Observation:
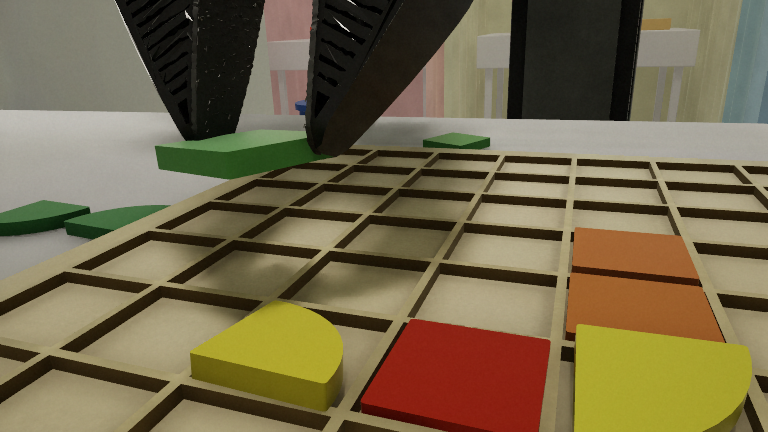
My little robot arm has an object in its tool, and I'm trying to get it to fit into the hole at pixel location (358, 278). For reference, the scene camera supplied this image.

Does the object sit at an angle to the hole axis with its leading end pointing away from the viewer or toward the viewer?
Toward

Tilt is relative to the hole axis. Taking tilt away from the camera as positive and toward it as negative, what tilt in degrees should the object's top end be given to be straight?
-4°

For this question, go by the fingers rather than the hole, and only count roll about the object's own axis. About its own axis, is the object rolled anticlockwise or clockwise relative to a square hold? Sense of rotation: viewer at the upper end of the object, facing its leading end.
Clockwise

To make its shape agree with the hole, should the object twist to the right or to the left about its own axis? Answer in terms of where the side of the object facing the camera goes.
Right

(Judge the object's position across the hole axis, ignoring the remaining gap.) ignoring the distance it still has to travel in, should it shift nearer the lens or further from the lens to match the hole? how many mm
further from the lens, 3.2 mm

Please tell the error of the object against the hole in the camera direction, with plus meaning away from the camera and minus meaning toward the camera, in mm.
-3.2 mm

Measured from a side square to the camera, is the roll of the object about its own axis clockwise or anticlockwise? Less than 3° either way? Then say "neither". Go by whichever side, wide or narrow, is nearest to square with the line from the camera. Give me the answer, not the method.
Anticlockwise

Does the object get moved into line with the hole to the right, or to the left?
right

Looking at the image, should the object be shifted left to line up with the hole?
No
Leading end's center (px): [249, 162]
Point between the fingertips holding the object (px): [262, 155]
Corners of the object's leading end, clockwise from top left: [157, 169], [262, 149], [339, 155], [229, 179]
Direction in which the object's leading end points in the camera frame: [0.06, 0.96, 0.26]
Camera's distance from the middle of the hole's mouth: 12.9 cm
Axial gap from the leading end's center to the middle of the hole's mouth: 3.06 cm
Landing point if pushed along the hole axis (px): [264, 294]
